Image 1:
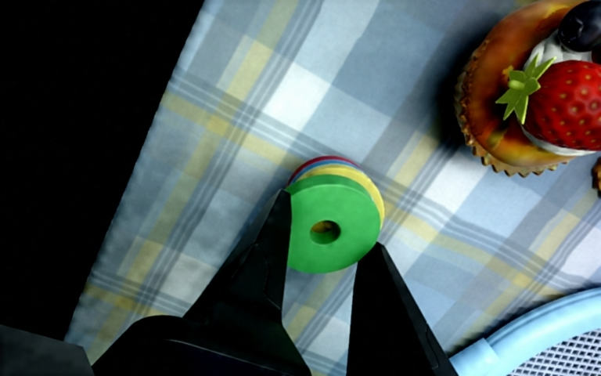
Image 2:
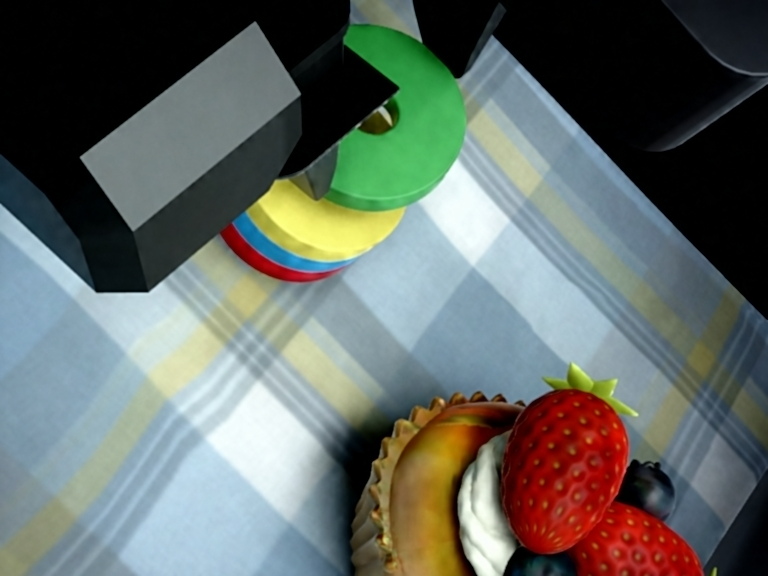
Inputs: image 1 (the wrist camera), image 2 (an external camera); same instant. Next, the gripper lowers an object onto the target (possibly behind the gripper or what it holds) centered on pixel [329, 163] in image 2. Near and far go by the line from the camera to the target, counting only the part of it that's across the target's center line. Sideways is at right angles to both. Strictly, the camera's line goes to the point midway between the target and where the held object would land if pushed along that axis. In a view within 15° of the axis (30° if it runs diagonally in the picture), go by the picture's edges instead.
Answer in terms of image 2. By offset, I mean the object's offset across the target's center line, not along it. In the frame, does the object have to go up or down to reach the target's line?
It has to go down in the frame.

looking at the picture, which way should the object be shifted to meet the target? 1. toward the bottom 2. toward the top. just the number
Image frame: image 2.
1

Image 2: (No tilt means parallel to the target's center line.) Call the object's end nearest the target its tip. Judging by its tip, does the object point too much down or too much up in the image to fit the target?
down

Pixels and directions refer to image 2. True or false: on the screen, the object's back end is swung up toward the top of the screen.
True

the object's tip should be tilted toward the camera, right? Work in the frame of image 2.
yes

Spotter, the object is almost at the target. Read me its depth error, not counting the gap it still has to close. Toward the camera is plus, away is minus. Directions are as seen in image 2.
-7.2 mm

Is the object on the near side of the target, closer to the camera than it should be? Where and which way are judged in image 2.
No

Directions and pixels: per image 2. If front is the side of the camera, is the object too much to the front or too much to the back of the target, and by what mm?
Too much to the back, 7.2 mm.
